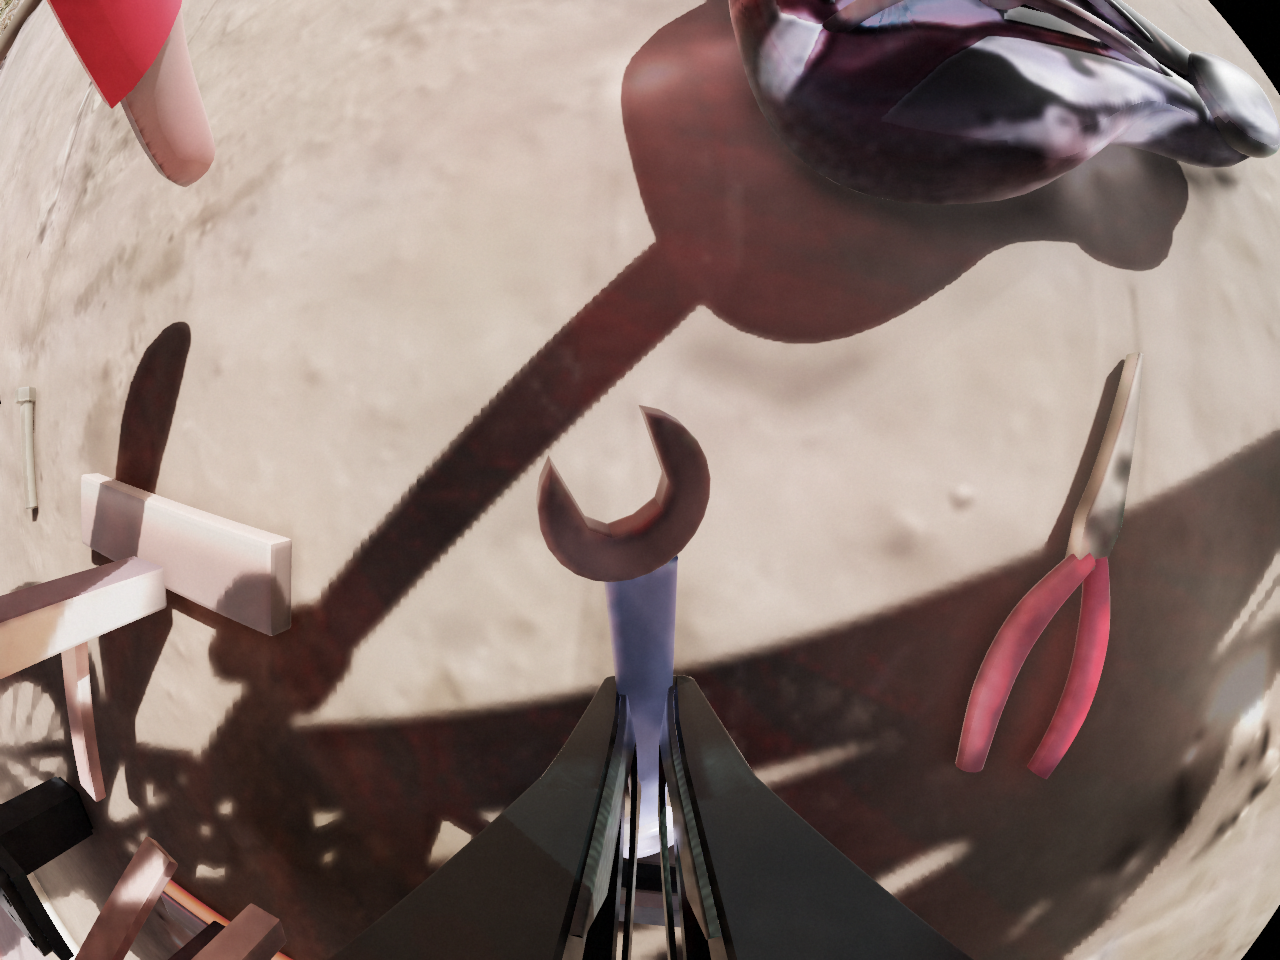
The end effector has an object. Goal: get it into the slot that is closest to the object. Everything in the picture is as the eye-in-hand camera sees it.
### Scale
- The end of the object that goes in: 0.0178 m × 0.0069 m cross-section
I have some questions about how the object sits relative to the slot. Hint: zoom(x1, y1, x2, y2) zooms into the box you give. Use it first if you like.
zoom(540, 710, 750, 920)
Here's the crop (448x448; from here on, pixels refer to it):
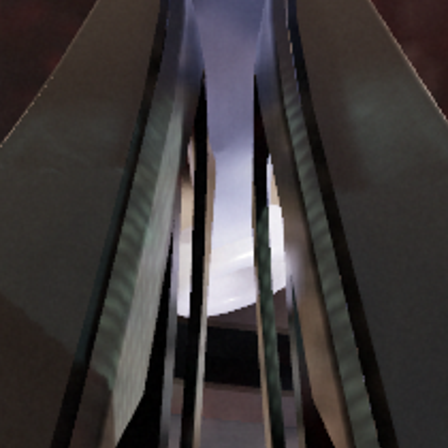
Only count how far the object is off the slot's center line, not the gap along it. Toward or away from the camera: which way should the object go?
Toward the camera
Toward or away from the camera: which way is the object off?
Away from the camera
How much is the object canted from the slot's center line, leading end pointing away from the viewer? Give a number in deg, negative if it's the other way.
+1
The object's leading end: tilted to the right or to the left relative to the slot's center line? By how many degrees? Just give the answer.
1 degree right
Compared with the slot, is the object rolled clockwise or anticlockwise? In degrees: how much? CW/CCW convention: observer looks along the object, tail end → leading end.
29 degrees anticlockwise
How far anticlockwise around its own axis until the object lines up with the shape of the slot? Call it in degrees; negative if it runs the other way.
-29
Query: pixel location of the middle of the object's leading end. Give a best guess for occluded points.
(233, 285)
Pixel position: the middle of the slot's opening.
(234, 356)
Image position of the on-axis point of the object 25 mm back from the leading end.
(230, 211)
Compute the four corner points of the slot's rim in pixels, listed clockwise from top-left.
(168, 321), (308, 336), (302, 391), (158, 375)
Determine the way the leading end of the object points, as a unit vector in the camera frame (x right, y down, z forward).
[0.03, 0.83, 0.55]
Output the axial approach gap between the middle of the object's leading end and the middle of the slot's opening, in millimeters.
17.6
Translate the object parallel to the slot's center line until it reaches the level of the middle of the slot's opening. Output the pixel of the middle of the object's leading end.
(234, 327)
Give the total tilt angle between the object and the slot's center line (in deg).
1
